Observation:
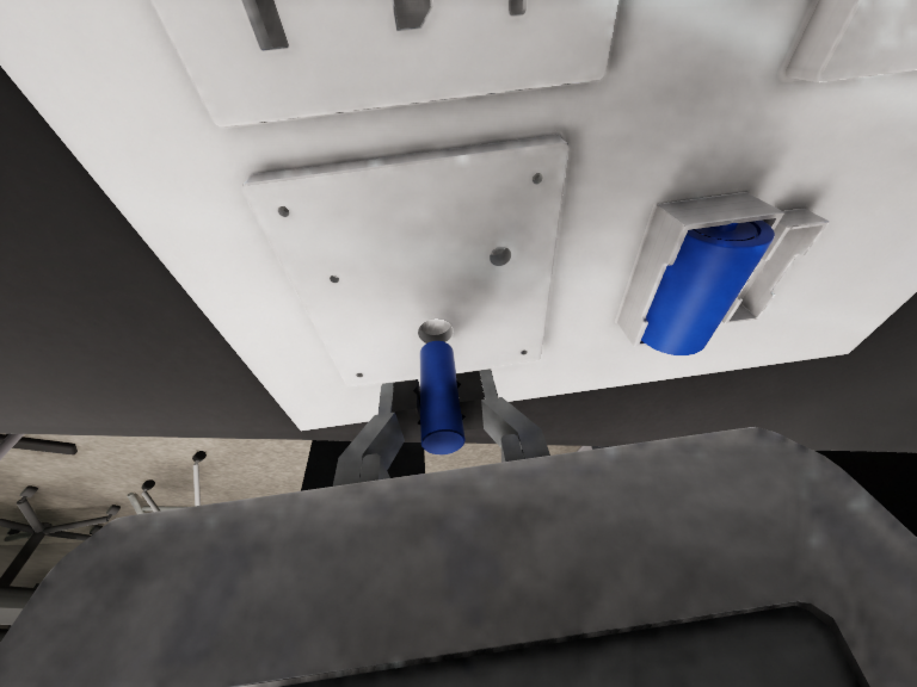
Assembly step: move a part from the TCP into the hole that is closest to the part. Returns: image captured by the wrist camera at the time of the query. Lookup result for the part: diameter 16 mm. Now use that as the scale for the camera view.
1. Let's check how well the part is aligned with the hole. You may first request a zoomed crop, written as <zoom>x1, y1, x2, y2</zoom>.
<zoom>330, 270, 530, 470</zoom>
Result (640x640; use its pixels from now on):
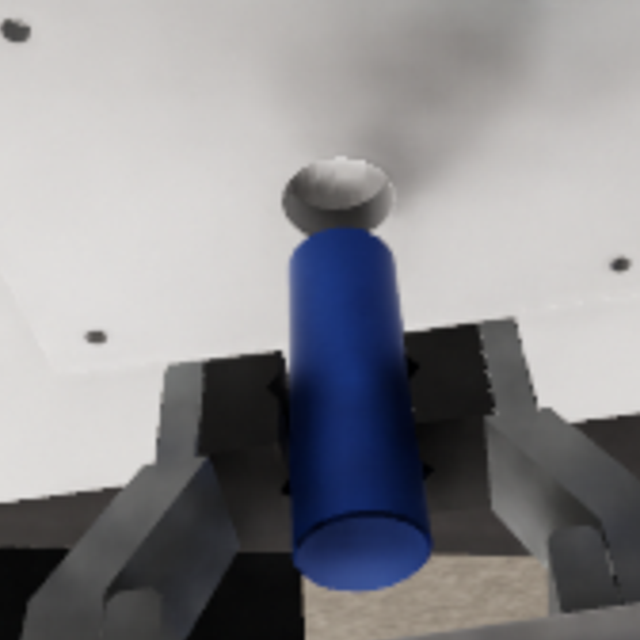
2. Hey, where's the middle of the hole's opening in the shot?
x=338, y=201
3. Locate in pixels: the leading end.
x=341, y=266
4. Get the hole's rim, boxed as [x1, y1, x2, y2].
[283, 158, 393, 240]
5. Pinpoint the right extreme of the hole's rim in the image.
x=394, y=196
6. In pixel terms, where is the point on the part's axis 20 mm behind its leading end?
x=349, y=366
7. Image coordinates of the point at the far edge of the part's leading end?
x=344, y=305
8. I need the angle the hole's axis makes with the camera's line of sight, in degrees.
43
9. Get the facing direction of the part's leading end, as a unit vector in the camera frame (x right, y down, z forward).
[-0.10, -0.65, 0.75]
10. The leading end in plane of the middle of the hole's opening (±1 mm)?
no
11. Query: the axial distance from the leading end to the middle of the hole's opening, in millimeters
12.0
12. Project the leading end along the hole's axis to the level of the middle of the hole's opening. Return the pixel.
x=336, y=211
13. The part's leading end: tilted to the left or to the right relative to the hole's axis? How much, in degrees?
0°
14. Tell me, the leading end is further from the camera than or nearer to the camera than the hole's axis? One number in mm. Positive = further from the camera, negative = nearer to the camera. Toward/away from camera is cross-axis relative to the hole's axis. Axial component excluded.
2.1
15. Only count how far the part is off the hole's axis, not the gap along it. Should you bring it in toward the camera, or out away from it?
In toward the camera
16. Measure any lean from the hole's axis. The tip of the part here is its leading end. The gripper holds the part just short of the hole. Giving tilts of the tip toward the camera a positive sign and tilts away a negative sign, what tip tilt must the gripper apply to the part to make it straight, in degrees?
+4°
